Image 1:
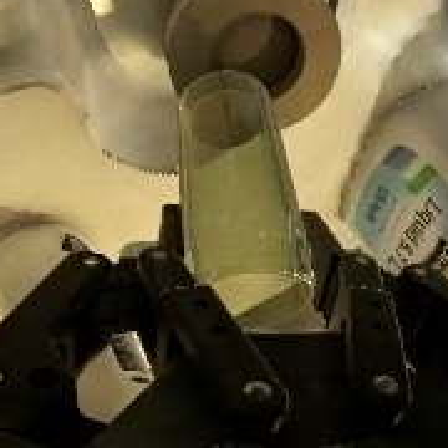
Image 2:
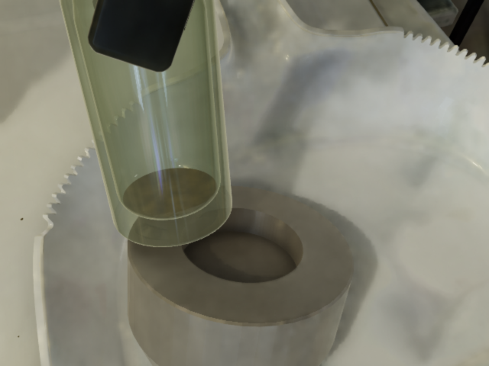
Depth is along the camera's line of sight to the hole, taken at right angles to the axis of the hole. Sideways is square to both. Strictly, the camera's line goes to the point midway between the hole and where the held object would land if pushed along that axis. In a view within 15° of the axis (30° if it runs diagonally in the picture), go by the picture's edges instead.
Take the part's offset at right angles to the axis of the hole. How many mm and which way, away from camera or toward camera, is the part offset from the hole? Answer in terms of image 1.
15.5 mm away from the camera.

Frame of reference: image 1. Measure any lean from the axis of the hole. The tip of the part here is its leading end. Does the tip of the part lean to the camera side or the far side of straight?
It leans to the camera side, by 9°.

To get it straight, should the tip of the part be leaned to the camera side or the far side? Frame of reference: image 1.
Lean it 9° to the far side.

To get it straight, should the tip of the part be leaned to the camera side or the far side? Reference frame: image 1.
Lean it 9° to the far side.

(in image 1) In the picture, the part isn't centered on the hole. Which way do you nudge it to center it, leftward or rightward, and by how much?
Rightward, 22.9 mm

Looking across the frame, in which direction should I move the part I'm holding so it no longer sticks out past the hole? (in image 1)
To the right.

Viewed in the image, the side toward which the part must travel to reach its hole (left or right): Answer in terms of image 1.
Right

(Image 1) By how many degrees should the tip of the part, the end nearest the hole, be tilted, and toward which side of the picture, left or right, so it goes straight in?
5° to the left

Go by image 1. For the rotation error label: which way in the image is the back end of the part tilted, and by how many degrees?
Left, 5°

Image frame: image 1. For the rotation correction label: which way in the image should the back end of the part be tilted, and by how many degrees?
Right, 5°
